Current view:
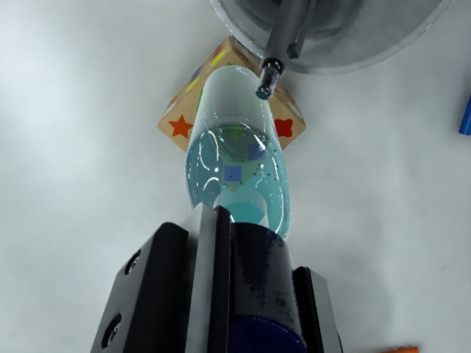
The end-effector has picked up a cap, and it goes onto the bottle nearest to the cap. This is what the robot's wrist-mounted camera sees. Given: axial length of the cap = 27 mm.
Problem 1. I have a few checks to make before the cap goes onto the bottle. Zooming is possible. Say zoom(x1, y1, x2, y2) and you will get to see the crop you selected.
zoom(140, 63, 430, 353)
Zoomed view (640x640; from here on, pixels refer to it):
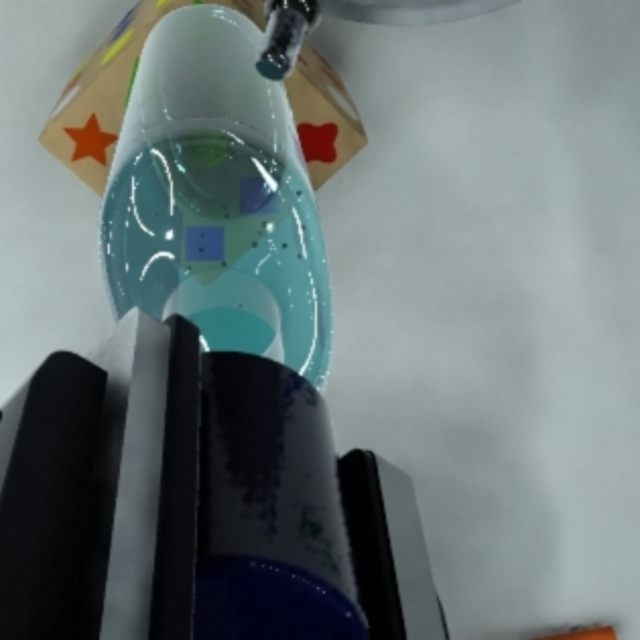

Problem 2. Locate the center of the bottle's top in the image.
(220,320)

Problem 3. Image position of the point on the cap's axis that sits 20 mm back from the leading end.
(223,595)

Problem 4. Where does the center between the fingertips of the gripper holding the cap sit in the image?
(225,448)

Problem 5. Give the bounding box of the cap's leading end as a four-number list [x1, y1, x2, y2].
[111, 348, 332, 512]

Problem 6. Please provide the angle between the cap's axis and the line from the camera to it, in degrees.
44°

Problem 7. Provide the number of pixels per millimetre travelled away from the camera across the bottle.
6.6

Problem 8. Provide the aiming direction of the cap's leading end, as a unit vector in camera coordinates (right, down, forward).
[0.00, -0.54, 0.84]

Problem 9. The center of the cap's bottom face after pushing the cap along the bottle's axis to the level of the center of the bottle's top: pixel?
(220,322)

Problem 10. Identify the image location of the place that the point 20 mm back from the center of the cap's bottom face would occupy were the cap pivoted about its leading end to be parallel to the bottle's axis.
(224,579)

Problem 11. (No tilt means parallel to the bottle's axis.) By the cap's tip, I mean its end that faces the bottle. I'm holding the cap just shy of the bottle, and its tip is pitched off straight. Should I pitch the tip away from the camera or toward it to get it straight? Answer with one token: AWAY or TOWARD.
AWAY

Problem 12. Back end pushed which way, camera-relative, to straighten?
Toward the camera.

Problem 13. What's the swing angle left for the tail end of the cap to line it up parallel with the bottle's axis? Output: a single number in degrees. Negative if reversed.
0

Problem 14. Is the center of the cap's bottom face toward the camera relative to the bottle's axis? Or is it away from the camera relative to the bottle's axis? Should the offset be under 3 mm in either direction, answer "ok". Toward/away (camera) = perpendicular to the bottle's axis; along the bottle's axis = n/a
ok
